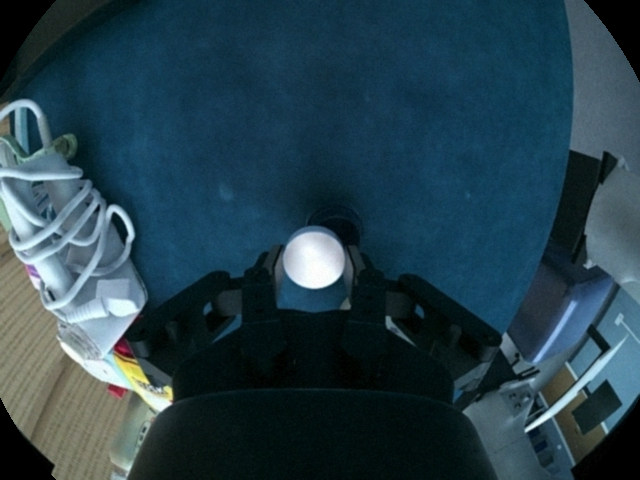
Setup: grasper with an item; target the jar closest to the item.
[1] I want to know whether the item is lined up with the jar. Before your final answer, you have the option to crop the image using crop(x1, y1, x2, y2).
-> crop(250, 180, 390, 320)
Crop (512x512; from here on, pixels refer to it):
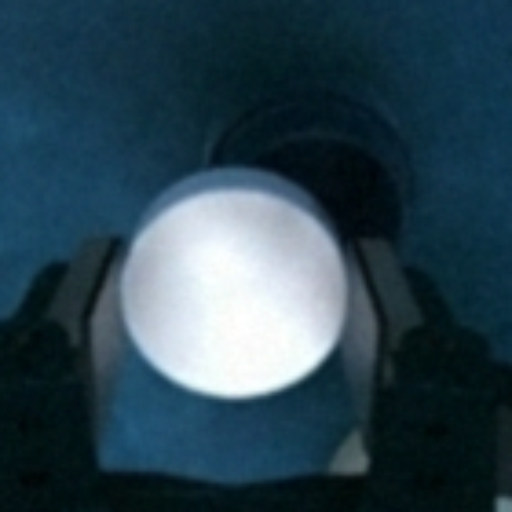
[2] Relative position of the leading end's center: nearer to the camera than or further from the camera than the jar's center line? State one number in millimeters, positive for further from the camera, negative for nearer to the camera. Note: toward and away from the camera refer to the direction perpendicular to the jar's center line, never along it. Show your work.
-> Leading end at (235, 271), jar at (314, 219)
Gap along the axis ≈ 3.6 mm
Pushed straight on, it lands at (235, 262)
Its miss has a component of 35.5 px further from the camera
Scale that way ≈ 4.72 px/mm
Offset = 35.5 / 4.72 = 7.5 mm
Final answer: 7.5
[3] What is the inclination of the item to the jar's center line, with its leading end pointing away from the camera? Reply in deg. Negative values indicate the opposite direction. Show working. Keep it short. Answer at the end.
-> Leading end at (235, 271)
10 mm back along its center line: (235, 293)
If it were straight, that would be at (235, 301)
The difference has a component of 7.0 px nearer to the camera
At about 4.85 px/mm, that's 7.0 / 4.85 = 1.4 mm
Its back end leans asin(1.4 / 10) = 8° that way, so its leading end points further from the camera
Final answer: 8
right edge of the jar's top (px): (412, 211)
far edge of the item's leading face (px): (245, 367)
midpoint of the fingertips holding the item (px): (235, 301)
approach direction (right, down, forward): [-0.02, -0.46, 0.89]
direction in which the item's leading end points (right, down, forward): [-0.01, -0.33, 0.94]
